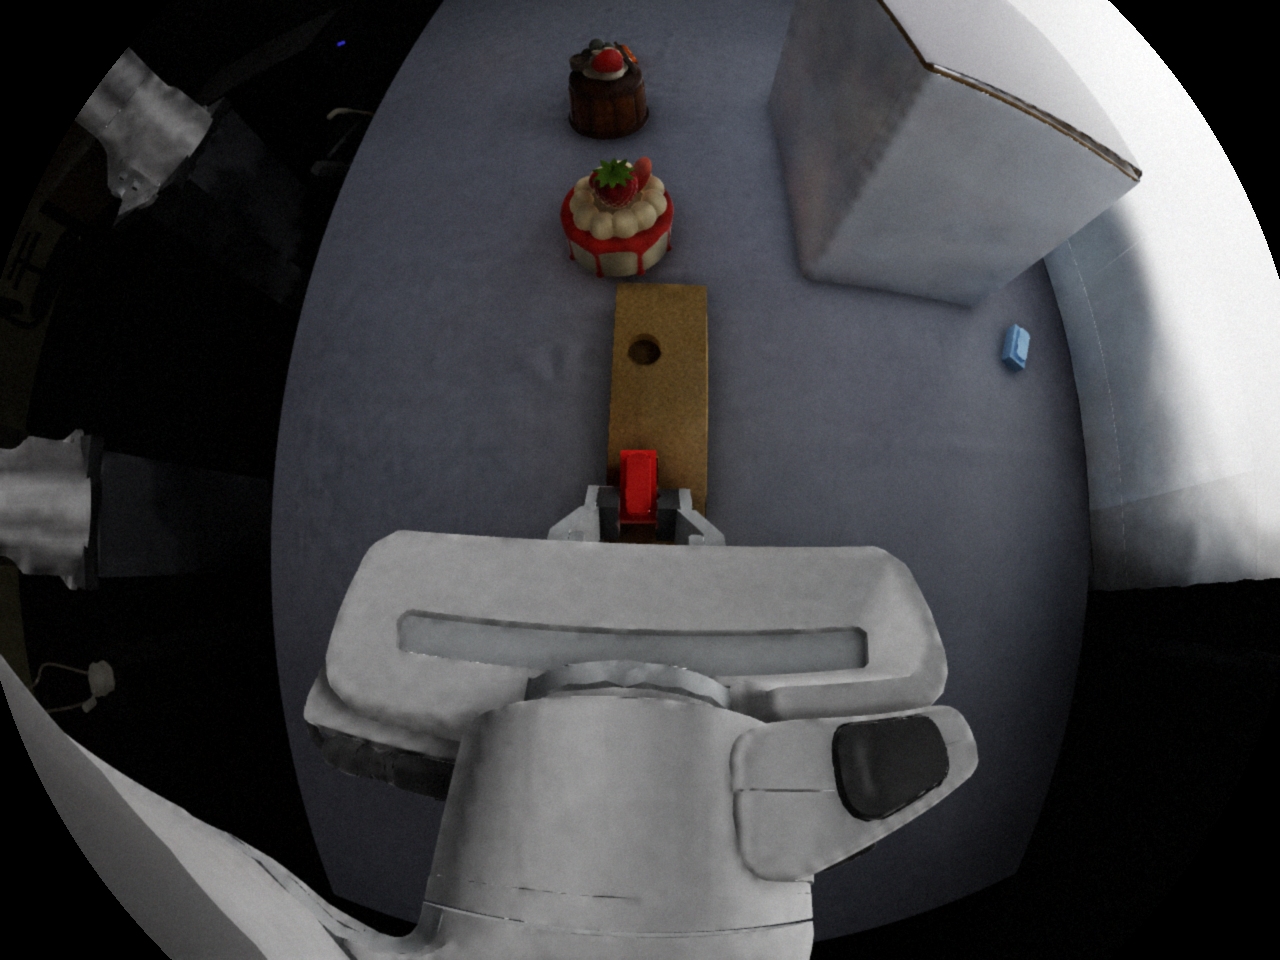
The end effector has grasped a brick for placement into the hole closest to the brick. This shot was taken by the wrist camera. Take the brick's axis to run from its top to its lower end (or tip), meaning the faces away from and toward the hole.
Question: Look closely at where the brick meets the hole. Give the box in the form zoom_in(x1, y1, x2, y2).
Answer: zoom_in(590, 420, 720, 550)
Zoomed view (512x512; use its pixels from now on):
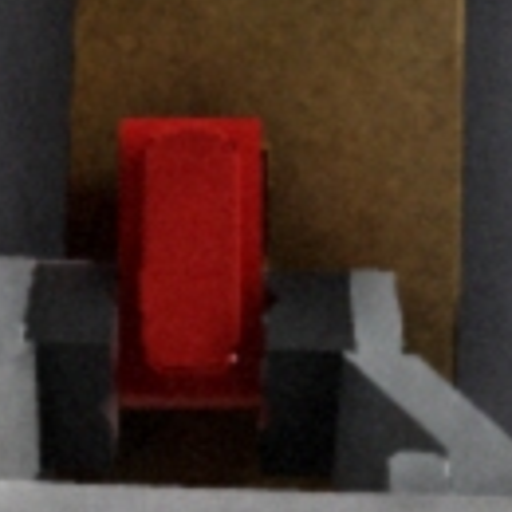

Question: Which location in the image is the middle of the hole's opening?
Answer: (193, 273)

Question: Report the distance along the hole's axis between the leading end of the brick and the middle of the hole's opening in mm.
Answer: Can't tell exactly from nearly end-on: about 0 to 19 mm. A side view would settle it.

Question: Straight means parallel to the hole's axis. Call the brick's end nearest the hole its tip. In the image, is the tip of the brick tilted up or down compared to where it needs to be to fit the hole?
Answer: down

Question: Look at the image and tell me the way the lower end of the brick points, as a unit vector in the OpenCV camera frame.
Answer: [0.01, 0.20, 0.98]

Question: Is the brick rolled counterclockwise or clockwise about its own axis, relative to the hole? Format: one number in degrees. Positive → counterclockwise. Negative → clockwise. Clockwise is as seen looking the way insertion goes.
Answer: 2

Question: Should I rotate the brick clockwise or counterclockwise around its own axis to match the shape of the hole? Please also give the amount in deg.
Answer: 2 deg clockwise

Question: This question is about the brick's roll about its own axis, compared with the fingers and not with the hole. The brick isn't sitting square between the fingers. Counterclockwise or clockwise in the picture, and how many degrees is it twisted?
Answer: Counterclockwise, 2°

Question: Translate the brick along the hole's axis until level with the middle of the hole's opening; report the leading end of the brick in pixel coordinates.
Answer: (192, 276)

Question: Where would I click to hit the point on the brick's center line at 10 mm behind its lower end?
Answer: (190, 254)

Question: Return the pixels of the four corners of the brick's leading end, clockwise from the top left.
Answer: (123, 139), (260, 139), (261, 407), (120, 407)

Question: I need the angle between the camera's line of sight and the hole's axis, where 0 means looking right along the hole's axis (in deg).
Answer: 5

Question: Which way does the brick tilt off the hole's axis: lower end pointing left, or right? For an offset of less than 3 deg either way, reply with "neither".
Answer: neither

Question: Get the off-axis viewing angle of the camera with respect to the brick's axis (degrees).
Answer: 11

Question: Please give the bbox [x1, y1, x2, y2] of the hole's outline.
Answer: [114, 134, 271, 414]

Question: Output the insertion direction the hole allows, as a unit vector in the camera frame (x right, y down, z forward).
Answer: [0.01, 0.10, 0.99]
